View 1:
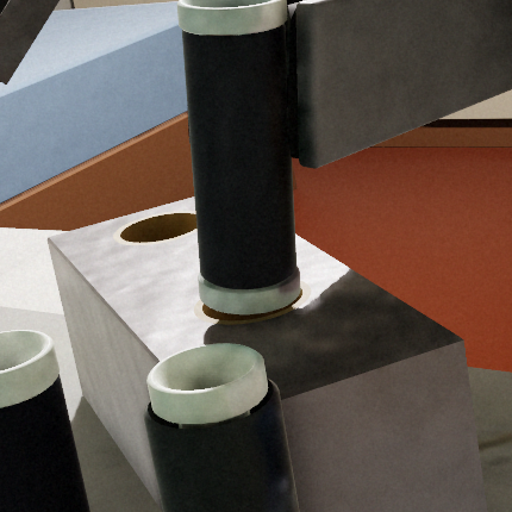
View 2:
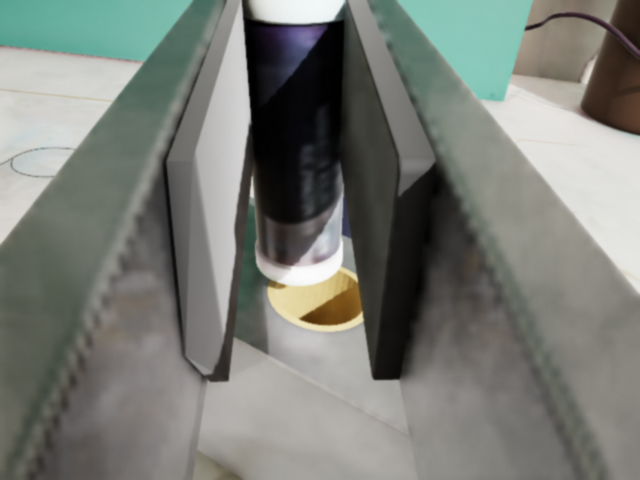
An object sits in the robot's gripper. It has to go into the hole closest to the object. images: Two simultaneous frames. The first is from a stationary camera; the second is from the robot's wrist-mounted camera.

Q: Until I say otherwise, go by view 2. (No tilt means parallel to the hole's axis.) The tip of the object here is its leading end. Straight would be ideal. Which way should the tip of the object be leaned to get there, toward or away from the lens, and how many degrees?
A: Toward the lens, 3°
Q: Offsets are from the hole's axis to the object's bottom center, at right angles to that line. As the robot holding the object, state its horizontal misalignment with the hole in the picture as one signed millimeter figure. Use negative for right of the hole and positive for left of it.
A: +6 mm
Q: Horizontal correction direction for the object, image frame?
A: right
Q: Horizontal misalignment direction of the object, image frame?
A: left
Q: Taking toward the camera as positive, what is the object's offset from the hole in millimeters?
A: -6 mm
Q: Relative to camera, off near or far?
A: Far
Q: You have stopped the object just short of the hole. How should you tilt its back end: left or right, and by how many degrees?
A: Right, 7°
